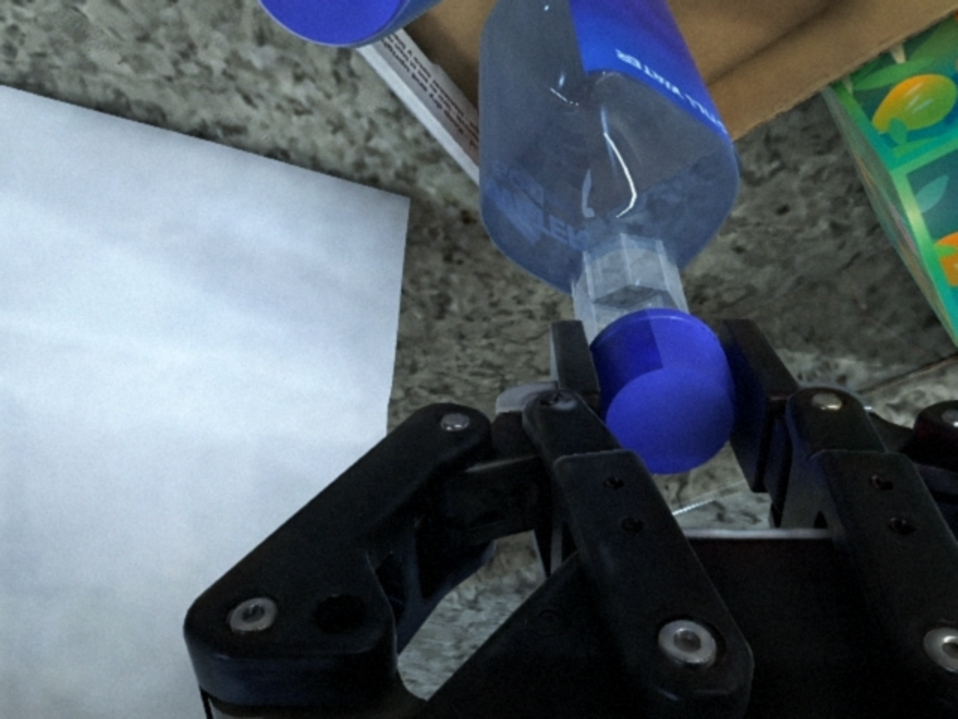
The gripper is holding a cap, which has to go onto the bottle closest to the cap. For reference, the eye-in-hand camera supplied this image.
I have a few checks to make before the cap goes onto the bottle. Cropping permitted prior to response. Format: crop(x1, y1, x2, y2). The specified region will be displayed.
crop(510, 240, 810, 540)
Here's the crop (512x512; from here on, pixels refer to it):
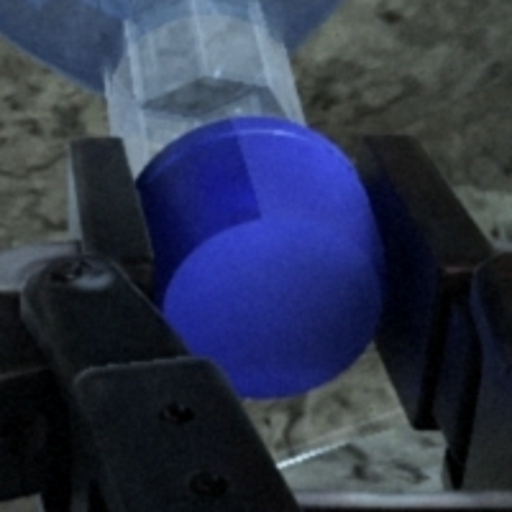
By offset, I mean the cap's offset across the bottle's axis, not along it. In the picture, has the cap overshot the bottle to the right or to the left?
It has overshot to the right.
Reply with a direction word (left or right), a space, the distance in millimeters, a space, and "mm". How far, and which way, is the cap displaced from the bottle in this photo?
right 2 mm
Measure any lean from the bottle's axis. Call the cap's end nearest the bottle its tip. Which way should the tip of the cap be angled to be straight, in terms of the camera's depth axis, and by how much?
Toward the camera, 18°
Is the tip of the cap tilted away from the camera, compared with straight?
Yes
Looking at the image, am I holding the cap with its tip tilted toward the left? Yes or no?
Yes
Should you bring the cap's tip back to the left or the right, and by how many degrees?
The right, 3°
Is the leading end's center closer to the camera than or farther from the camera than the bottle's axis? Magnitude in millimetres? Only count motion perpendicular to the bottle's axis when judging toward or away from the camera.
3 mm farther
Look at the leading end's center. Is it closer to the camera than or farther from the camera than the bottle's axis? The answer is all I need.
Farther
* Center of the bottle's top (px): (208, 139)
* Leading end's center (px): (241, 223)
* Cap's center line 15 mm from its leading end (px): (261, 283)
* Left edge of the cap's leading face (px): (122, 248)
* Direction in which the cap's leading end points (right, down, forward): [0.05, -0.47, 0.88]
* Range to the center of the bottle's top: 17.8 cm
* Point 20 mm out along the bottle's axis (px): (228, 247)
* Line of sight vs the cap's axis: 30 degrees
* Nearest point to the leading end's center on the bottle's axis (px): (222, 213)
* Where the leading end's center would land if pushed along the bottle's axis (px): (226, 149)
